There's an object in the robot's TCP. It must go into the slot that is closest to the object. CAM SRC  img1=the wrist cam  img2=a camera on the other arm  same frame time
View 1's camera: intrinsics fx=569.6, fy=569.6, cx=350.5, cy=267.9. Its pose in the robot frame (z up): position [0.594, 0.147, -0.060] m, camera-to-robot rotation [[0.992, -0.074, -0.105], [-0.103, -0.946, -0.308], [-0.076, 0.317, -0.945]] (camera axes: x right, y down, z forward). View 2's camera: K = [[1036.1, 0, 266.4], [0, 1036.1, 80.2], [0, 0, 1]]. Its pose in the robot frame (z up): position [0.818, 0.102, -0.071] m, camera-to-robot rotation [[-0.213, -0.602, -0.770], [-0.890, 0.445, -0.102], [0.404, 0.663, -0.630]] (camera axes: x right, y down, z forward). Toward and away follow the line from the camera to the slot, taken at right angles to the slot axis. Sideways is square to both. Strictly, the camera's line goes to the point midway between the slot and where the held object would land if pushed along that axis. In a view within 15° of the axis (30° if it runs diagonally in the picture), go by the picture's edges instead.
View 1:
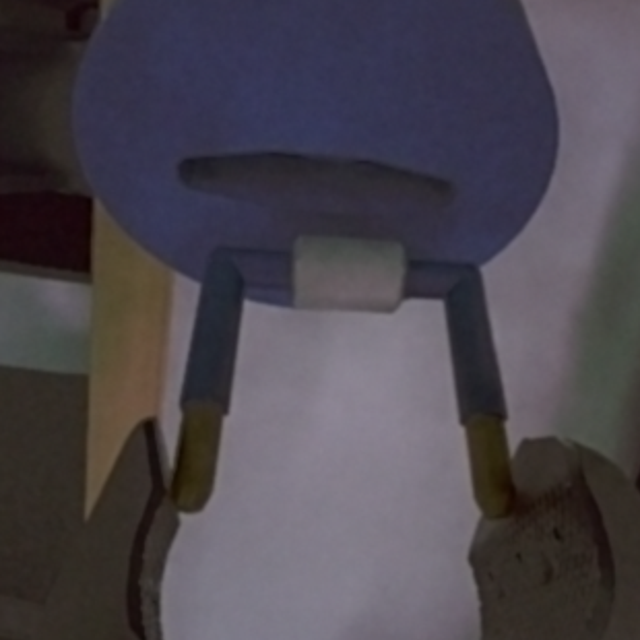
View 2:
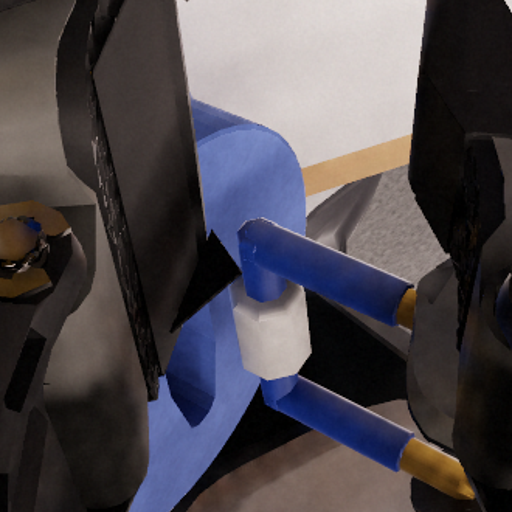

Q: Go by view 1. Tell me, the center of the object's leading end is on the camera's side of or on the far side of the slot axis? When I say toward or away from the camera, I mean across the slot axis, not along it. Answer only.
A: Far side
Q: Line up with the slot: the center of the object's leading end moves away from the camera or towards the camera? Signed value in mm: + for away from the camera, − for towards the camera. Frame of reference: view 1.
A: -12
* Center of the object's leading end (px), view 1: [346, 246]
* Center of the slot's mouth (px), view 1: [318, 184]
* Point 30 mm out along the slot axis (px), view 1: [313, 277]
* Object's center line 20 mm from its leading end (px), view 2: [307, 338]
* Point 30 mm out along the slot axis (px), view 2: [283, 391]
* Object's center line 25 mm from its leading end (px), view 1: [347, 327]
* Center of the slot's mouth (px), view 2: [187, 341]
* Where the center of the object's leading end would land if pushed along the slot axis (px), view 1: [347, 217]
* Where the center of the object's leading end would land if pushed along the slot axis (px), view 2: [208, 290]
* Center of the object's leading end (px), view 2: [241, 306]
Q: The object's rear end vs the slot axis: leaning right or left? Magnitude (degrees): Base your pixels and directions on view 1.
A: 0.6° right
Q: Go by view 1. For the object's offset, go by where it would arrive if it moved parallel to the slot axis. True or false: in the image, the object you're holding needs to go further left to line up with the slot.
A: True
